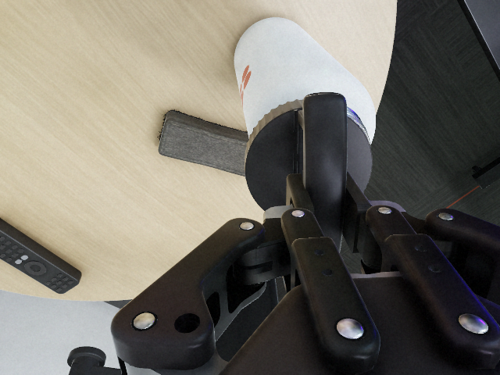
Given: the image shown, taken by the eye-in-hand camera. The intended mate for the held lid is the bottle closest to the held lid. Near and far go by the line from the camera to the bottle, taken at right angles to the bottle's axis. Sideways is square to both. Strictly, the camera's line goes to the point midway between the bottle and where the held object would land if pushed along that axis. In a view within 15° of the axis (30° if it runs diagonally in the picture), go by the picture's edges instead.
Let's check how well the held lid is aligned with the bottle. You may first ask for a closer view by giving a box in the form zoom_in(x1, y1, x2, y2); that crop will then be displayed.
zoom_in(180, 40, 430, 290)
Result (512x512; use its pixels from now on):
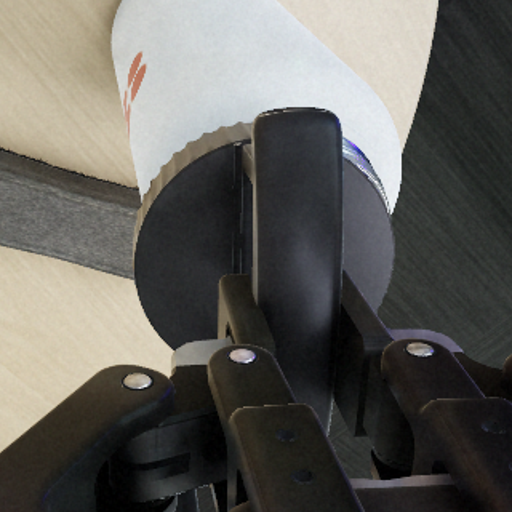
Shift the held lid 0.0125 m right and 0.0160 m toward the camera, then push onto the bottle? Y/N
No. That move goes the wrong way. Tilt the held lid's back end 10° away from the camera, pivoting on its leading end. Move the held lid 0.0125 m right and 0.0160 m away from the camera. Then slide it straight on.
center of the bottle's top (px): [300, 240]
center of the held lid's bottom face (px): [252, 239]
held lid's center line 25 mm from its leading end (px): [266, 273]
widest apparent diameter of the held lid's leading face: 241 px
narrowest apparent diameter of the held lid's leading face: 220 px
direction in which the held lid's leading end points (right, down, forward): [-0.01, -0.42, 0.91]
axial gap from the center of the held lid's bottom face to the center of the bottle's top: 0.0127 m
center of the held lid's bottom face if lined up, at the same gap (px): [311, 261]
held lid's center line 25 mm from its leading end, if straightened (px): [273, 287]
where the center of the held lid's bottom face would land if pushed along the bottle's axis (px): [243, 218]
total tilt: 10°
